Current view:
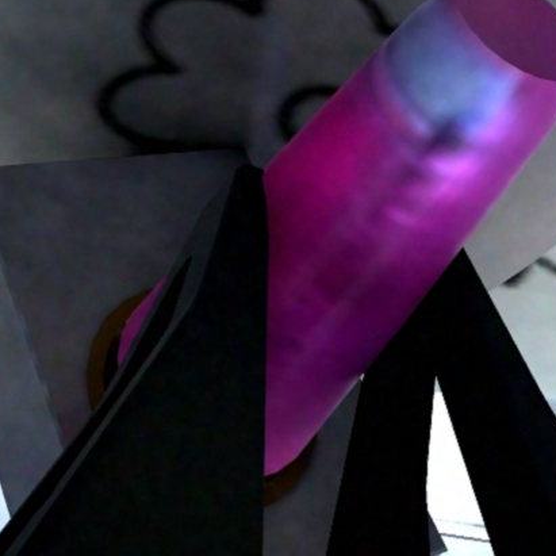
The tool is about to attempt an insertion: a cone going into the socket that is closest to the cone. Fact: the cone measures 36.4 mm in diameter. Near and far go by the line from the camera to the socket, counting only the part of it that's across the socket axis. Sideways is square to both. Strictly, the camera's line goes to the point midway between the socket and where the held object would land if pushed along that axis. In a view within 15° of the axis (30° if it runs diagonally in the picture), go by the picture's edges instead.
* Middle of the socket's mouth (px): [206, 391]
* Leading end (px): [220, 375]
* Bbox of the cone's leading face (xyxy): [117, 282, 316, 479]
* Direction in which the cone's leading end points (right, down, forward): [-0.40, 0.61, 0.69]
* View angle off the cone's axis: 37 degrees
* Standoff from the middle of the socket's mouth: 0.010 m
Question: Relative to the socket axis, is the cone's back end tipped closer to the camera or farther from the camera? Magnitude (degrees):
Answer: 0 degrees
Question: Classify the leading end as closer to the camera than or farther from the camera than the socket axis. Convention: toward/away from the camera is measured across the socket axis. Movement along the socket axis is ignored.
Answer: Closer
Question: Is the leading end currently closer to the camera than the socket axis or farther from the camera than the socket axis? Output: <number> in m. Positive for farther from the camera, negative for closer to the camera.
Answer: -0.003
